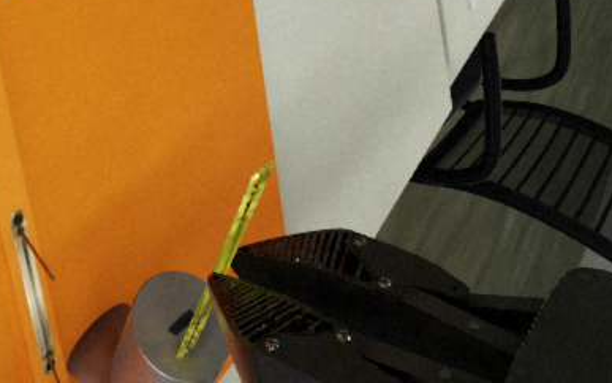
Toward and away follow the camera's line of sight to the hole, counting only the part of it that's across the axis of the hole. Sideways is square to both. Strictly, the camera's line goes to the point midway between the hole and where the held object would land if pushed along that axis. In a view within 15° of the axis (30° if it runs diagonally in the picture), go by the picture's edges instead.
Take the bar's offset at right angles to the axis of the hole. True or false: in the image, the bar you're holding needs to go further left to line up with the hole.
True

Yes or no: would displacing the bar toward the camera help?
No

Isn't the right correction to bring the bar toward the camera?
No

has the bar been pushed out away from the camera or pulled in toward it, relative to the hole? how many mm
pulled in toward the camera, 11 mm
